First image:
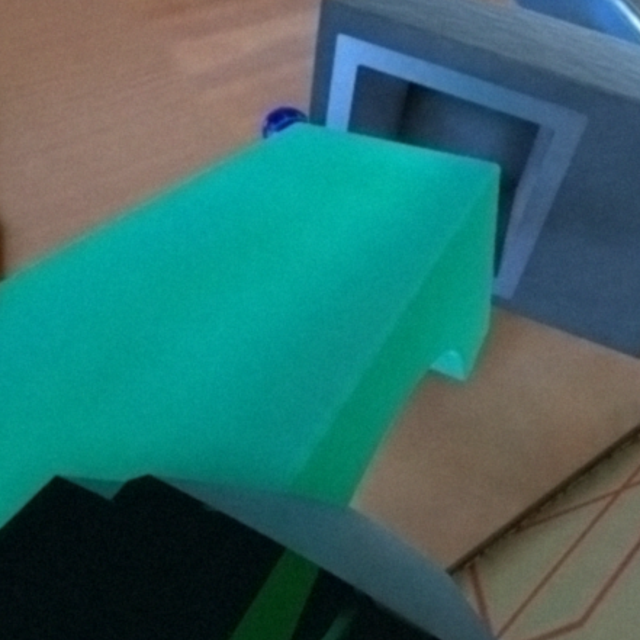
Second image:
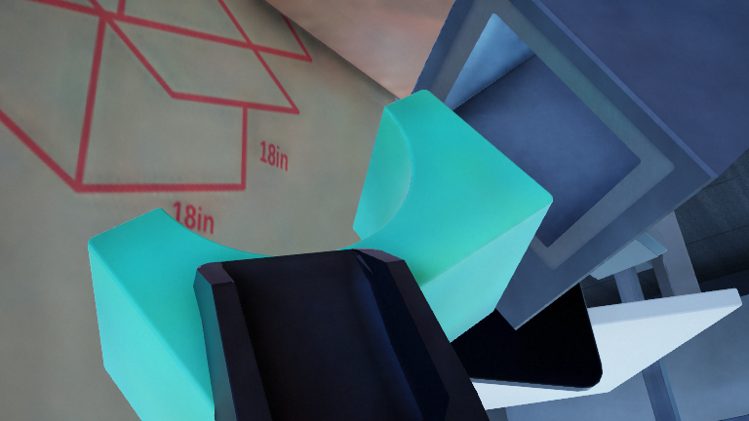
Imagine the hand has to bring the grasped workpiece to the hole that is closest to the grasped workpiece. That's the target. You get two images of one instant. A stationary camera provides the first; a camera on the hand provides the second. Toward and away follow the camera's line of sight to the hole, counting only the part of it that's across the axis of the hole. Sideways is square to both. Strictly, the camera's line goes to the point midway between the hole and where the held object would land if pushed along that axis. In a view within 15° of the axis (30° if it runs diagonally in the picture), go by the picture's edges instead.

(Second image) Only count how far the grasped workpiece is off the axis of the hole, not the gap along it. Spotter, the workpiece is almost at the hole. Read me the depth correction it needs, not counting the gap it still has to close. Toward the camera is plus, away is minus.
-0.8 mm
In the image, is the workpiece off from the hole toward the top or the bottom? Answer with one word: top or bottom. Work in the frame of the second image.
bottom
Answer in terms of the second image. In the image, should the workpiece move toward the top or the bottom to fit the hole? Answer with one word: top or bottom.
top
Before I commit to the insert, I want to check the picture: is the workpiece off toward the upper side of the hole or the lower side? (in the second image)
It's off toward the lower side in the picture.
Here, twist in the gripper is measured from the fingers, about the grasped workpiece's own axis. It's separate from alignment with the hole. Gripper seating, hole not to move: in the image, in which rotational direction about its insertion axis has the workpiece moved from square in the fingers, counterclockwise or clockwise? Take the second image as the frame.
Counterclockwise
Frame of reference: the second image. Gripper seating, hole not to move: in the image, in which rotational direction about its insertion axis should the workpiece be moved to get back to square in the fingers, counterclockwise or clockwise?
Clockwise
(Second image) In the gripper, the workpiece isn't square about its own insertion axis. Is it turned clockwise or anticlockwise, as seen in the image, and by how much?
anticlockwise, 8°
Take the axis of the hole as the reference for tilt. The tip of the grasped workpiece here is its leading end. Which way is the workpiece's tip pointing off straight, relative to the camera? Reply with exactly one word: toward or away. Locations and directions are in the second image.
away
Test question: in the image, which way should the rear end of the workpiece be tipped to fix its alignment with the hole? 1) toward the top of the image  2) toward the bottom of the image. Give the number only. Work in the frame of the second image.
2
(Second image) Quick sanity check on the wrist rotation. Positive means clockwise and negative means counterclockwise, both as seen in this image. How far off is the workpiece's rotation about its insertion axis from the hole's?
-13°
